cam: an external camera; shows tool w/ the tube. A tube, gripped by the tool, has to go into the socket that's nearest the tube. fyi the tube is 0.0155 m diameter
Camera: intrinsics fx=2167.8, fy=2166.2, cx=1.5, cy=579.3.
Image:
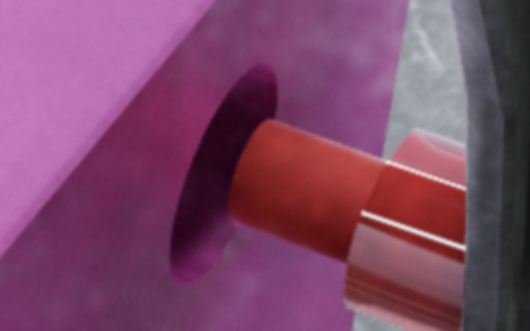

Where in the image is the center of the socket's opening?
(224, 176)
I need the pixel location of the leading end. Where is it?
(252, 170)
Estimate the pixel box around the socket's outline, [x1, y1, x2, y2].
[169, 63, 277, 285]
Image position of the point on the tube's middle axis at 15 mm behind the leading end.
(416, 231)
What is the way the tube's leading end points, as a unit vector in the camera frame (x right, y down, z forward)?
[-0.86, -0.40, 0.33]
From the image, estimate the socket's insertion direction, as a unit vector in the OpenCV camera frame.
[-0.86, -0.40, 0.31]
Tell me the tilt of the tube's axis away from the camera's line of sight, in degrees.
72.4°
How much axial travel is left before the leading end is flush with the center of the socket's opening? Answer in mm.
1 mm
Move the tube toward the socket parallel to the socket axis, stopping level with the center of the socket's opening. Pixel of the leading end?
(242, 166)
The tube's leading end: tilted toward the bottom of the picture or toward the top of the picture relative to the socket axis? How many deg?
down, 0.6°
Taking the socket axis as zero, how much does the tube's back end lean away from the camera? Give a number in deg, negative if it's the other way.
-1.1
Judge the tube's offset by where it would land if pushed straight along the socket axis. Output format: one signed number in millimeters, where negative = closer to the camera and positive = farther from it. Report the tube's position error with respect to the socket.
4
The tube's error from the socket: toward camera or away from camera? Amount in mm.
Away from camera, 4 mm.
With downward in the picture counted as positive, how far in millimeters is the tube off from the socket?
-1 mm
